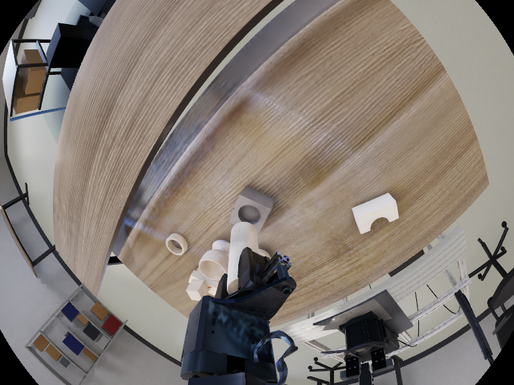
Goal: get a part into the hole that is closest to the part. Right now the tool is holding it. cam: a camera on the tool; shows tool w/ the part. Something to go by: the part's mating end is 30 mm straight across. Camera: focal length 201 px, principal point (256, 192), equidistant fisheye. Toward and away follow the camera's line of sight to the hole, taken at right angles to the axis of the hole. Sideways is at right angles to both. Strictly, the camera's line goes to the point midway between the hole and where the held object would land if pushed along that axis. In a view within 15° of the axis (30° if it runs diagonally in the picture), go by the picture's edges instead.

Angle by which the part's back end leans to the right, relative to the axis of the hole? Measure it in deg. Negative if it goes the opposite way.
12.6
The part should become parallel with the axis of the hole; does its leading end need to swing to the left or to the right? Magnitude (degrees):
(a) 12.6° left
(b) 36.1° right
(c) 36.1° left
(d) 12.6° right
d
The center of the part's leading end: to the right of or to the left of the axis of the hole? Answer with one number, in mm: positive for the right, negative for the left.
3.3
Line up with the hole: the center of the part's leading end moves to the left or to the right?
left
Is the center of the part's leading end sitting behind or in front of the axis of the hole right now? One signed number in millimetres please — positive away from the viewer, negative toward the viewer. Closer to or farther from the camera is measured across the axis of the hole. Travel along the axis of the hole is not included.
1.9
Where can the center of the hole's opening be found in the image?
(249, 215)
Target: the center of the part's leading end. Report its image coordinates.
(243, 232)
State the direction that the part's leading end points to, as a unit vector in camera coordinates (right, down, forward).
[-0.07, -0.33, 0.94]
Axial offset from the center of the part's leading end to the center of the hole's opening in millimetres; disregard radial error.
Unclear at this size: roughly 32 to 60 mm. A closer look would settle it.
